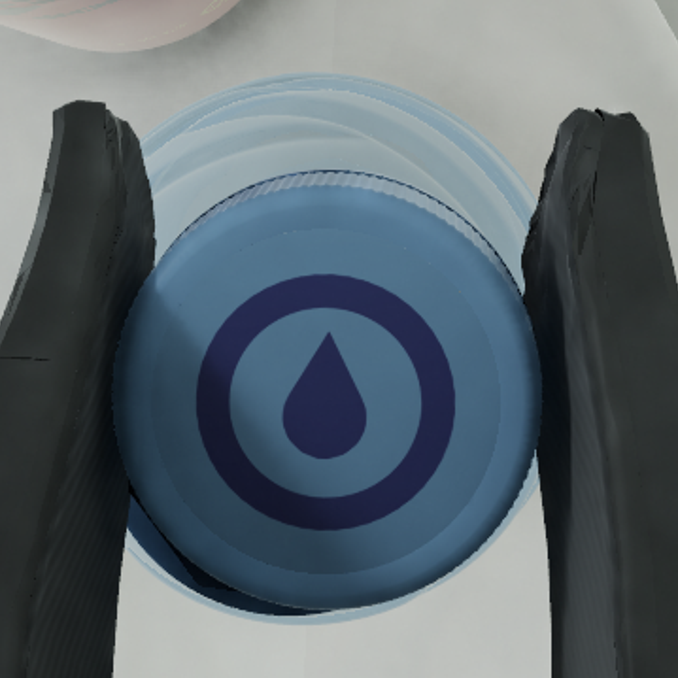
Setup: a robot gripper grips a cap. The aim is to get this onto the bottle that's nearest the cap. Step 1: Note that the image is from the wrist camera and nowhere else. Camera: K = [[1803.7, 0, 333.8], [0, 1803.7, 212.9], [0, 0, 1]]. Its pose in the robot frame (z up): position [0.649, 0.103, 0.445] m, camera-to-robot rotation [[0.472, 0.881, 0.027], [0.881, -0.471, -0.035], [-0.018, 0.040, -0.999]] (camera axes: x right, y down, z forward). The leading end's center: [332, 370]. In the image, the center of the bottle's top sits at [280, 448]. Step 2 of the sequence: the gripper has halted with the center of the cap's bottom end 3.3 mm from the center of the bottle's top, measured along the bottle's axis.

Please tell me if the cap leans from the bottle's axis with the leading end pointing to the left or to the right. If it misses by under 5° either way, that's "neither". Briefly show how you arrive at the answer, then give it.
Leading end at [332, 370]
10 mm back along its center line: [327, 394]
If it were straight, that would be at [329, 387]
The difference has a component of 2.6 px to the left
At about 13.94 px/mm, that's 2.6 / 13.94 = 0.2 mm
Its rear end leans asin(0.2 / 10) = 1° that way, so its leading end points to the right
So: neither
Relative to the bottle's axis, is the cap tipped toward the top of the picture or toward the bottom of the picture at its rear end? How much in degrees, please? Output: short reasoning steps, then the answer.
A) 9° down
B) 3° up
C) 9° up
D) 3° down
Leading end at [332, 370]
10 mm back along its center line: [327, 394]
If it were straight, that would be at [329, 387]
The difference has a component of 6.5 px toward the bottom of the picture
At about 13.87 px/mm, that's 6.5 / 13.87 = 0.5 mm
Its rear end leans asin(0.5 / 10) = 3° that way, so its leading end points toward the top of the picture
So: D
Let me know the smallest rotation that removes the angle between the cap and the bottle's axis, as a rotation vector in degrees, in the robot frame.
[-2, -2, 0]
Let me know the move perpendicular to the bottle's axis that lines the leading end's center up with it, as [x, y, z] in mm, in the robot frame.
[3.9, -6.8, 0.0]
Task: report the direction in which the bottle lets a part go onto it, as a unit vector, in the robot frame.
[0.00, 0.00, -1.00]
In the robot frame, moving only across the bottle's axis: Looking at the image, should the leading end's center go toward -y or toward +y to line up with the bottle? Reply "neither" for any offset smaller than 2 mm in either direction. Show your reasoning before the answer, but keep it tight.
Move to the right ≈ -4.2 mm, along [0.47, 0.88, 0.00]
Move toward the bottom of the picture ≈ 6.7 mm, along [0.88, -0.47, 0.00]
y: -4.2 × 0.88 + 6.7 × -0.47 = -6.8 mm
So: -y
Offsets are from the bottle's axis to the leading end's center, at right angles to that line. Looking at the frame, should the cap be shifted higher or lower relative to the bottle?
Lower
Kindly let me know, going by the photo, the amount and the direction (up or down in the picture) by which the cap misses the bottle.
Up, 6.7 mm
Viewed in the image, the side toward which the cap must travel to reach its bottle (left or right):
Left
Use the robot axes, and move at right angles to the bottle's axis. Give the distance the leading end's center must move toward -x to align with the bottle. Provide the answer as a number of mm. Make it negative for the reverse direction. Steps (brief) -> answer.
Move to the right ≈ -4.2 mm, along [0.47, 0.88, 0.00]
Move toward the bottom of the picture ≈ 6.7 mm, along [0.88, -0.47, 0.00]
x: -4.2 × 0.47 + 6.7 × 0.88 = 3.9 mm
So: -3.9
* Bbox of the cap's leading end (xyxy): [132, 169, 534, 567]
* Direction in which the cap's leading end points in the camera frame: [0.04, -0.09, 1.00]
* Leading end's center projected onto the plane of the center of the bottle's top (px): [333, 364]
